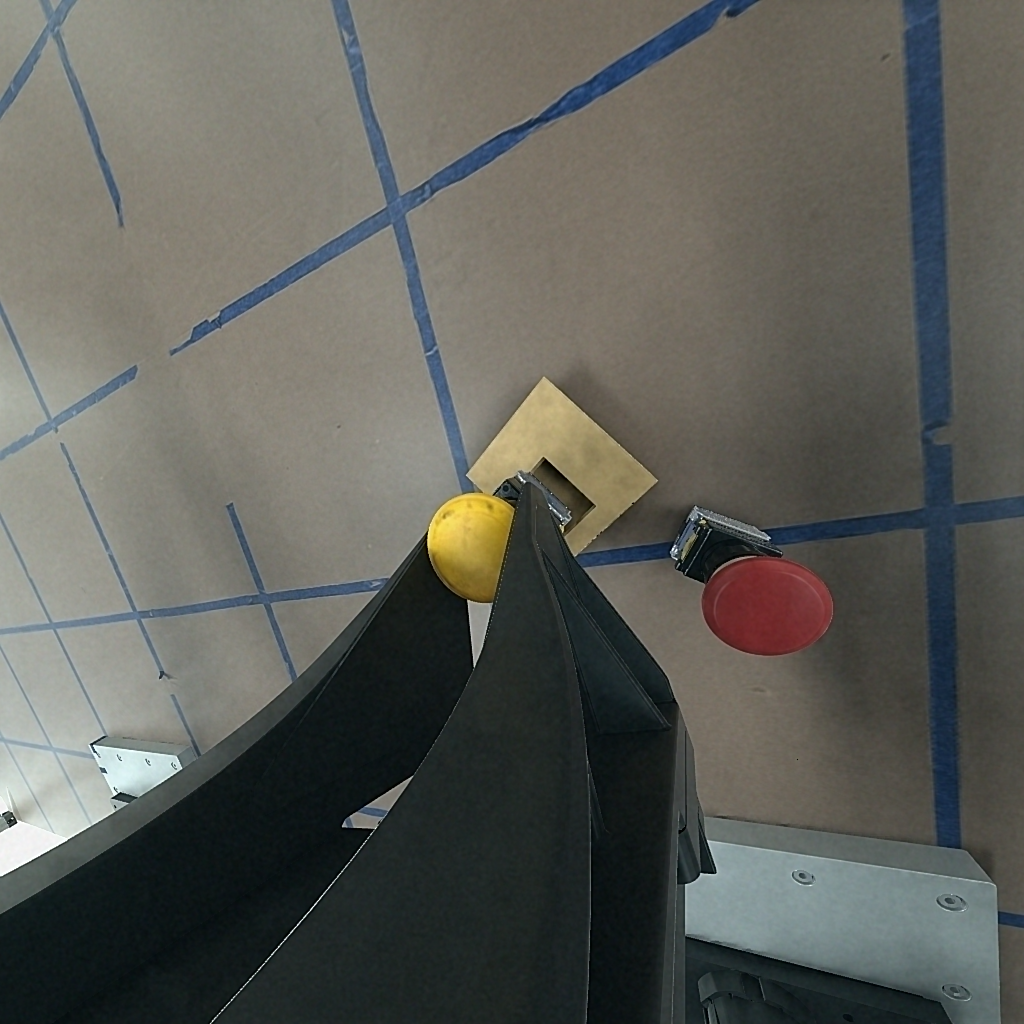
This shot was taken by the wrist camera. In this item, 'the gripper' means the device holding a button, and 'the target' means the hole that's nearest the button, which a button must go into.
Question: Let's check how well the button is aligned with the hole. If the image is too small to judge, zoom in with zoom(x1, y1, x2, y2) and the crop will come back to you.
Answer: zoom(420, 340, 640, 560)
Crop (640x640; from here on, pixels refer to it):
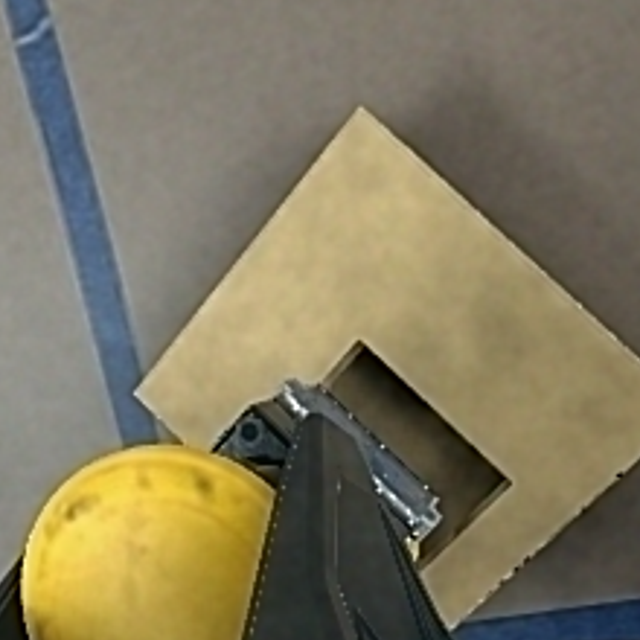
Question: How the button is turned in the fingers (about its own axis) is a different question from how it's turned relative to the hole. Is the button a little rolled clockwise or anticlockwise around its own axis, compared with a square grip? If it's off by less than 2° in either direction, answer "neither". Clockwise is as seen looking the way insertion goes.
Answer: Anticlockwise
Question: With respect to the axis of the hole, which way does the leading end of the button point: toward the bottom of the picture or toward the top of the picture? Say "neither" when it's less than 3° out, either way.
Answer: neither
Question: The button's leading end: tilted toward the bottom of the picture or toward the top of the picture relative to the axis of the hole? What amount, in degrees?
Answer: 1.3° down
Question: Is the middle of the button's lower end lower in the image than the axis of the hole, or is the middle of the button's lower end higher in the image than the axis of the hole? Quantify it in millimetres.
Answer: 4 mm lower
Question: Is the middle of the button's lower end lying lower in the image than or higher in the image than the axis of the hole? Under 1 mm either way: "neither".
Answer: Lower
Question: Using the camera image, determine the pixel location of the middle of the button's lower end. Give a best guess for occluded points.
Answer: (329, 491)
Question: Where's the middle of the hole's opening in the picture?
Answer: (378, 469)
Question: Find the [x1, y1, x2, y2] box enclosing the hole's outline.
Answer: [253, 338, 513, 595]
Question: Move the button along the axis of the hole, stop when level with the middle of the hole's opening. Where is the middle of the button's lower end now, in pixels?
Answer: (331, 489)
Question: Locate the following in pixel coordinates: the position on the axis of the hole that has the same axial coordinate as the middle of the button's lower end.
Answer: (376, 472)
